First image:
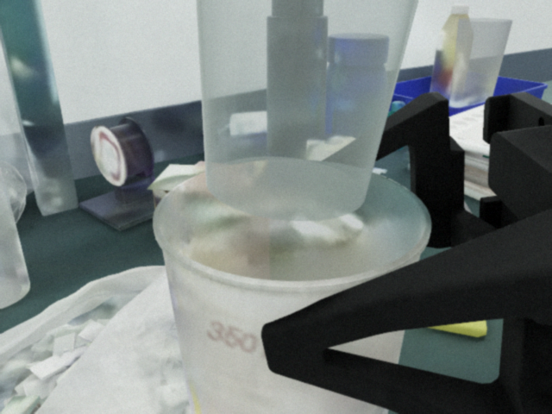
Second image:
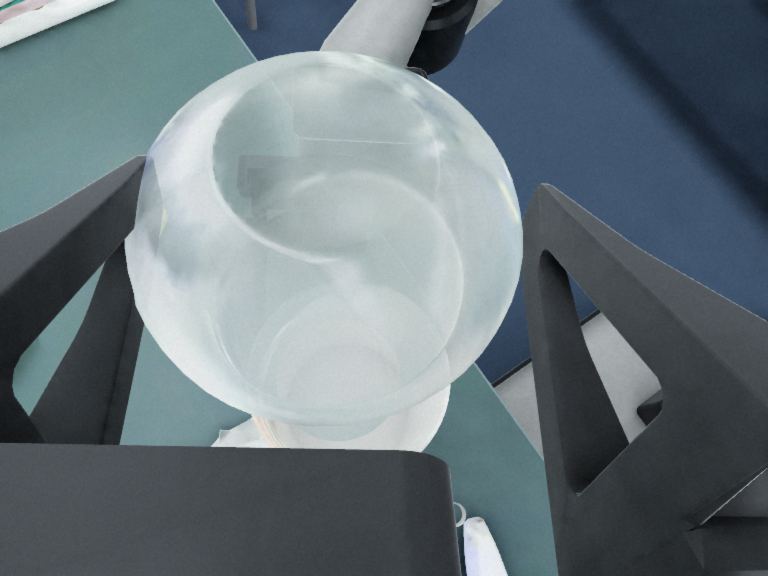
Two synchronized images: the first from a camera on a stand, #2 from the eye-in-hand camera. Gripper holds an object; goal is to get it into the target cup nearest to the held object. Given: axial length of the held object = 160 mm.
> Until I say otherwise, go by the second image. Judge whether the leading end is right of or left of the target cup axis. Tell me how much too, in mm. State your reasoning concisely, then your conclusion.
Leading end at (338, 377), target cup at (349, 375)
Gap along the axis ≈ 5.8 mm
Pushed straight in, it lands at (338, 379)
Its miss has a component of 10.1 px left
Scale that way ≈ 2.34 px/mm
Offset = 10.1 / 2.34 = 4.3 mm
Final answer: Left, 4.3 mm
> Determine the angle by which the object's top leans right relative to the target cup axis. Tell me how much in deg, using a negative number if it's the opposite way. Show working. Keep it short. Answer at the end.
Leading end at (338, 377)
50 mm back along its center line: (336, 342)
If it were straight, that would be at (338, 355)
The difference has a component of 2.3 px left
At about 2.96 px/mm, that's 2.3 / 2.96 = 0.8 mm
Its top leans asin(0.8 / 50) = 1° that way, so its leading end points right
Final answer: -1
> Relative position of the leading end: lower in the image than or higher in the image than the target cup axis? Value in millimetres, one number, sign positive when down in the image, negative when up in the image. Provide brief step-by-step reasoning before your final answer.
Leading end at (338, 377), target cup at (349, 375)
Gap along the axis ≈ 5.8 mm
Pushed straight in, it lands at (338, 379)
Its miss has a component of 4.1 px down in the image
Scale that way ≈ 2.34 px/mm
Offset = 4.1 / 2.34 = 1.8 mm
Final answer: 1.8
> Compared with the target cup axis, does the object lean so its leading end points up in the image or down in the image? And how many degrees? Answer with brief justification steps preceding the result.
Leading end at (338, 377)
50 mm back along its center line: (336, 342)
If it were straight, that would be at (338, 355)
The difference has a component of 13.5 px up in the image
At about 2.91 px/mm, that's 13.5 / 2.91 = 4.6 mm
Its top leans asin(4.6 / 50) = 5° that way, so its leading end points down in the image
Final answer: Down, 5 deg
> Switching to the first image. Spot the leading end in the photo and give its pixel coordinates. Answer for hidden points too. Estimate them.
(286, 183)
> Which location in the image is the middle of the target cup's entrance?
(291, 205)
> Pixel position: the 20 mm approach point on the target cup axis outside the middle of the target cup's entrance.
(291, 147)
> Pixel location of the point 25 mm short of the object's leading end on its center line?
(293, 108)
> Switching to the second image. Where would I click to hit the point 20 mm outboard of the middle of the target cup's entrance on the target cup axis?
(349, 368)
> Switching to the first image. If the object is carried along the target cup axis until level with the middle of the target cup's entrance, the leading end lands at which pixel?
(285, 199)
